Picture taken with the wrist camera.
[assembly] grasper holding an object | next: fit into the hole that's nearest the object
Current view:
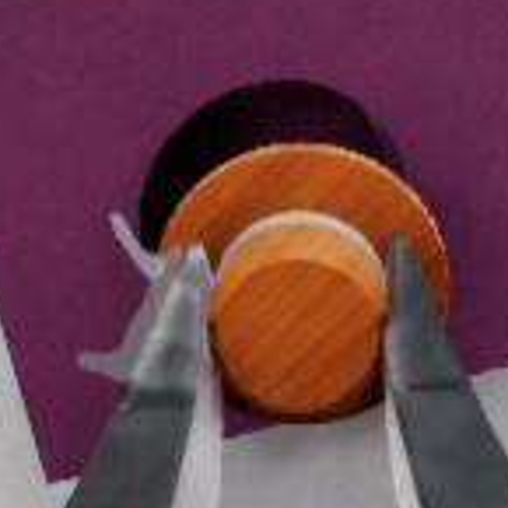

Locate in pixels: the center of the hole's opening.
(277, 220)
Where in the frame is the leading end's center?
(300, 285)
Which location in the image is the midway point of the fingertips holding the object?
(298, 268)
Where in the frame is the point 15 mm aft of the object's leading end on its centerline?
(297, 332)
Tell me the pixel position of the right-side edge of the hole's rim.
(409, 210)
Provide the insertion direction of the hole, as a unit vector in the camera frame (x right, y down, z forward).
[-0.21, -0.41, 0.89]
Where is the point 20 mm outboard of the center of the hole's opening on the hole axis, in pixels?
(317, 273)
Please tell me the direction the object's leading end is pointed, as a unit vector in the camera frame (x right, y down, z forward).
[0.06, -0.40, 0.92]
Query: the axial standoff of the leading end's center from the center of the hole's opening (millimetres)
12.7 mm
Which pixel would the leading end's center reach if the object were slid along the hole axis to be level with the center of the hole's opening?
(277, 251)
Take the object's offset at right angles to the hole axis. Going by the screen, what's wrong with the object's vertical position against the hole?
It's low
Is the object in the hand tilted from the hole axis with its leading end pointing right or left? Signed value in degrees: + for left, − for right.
-16
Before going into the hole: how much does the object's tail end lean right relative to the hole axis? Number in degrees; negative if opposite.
-16
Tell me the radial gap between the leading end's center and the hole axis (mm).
4.4 mm
